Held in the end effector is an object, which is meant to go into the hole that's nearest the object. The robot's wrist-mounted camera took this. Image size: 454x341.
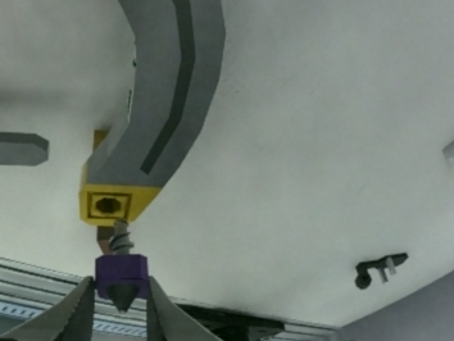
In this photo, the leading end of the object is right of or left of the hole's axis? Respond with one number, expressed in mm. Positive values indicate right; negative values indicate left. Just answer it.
5.7
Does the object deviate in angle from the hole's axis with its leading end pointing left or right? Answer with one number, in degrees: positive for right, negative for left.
0
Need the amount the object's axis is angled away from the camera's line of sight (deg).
56
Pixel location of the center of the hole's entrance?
(108, 206)
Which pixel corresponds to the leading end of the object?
(121, 220)
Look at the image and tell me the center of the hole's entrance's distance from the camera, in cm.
16.2 cm
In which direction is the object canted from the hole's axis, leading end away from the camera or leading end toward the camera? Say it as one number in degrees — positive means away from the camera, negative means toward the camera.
-1
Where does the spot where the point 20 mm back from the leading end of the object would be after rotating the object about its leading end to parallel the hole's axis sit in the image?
(121, 258)
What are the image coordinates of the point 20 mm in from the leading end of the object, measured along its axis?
(121, 259)
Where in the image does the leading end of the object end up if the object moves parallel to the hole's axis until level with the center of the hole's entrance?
(120, 205)
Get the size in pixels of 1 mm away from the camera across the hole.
1.3
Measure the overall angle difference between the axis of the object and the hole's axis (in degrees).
1
